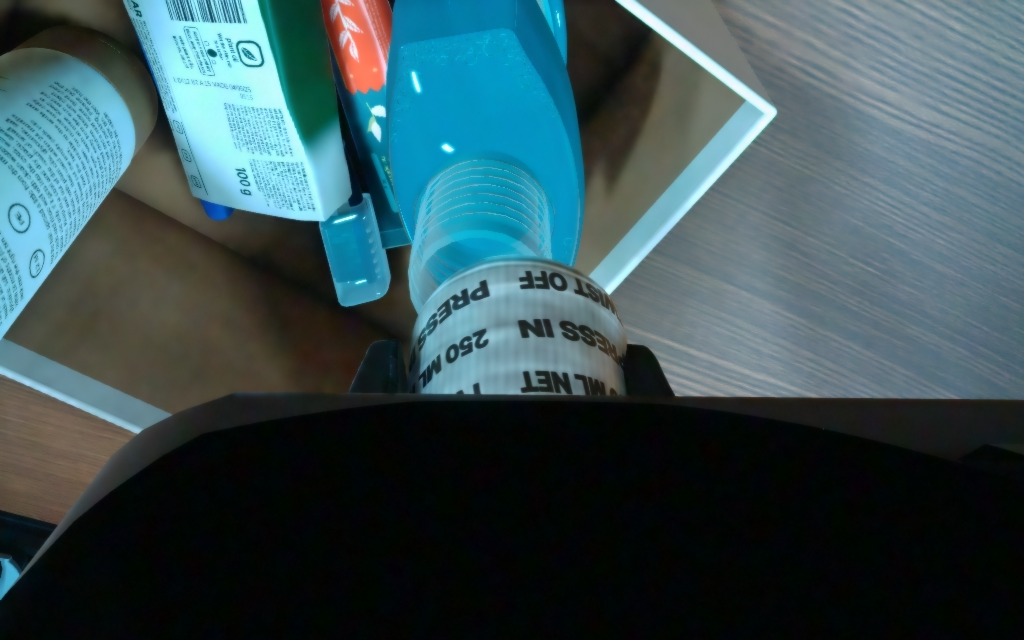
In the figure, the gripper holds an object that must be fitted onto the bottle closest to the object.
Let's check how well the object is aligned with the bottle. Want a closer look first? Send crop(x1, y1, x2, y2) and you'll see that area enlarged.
crop(370, 130, 710, 470)
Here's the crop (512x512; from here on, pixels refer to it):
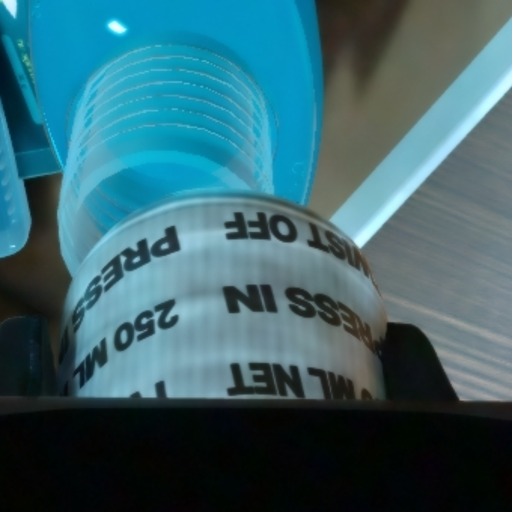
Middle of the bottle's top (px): (164, 241)
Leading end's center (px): (223, 298)
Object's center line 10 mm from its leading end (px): (223, 366)
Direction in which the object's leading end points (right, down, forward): [0.00, -0.67, 0.75]
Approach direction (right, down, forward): [0.01, -0.60, 0.80]
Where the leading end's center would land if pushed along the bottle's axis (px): (223, 240)
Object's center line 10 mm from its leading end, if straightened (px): (222, 360)
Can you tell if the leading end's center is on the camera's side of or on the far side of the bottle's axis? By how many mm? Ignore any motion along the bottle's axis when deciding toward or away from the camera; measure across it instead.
Camera's side, 0.5 mm
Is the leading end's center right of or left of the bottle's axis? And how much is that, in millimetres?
Right, 6.5 mm
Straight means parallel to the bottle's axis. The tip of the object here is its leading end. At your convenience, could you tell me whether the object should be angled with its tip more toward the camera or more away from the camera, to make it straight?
Away
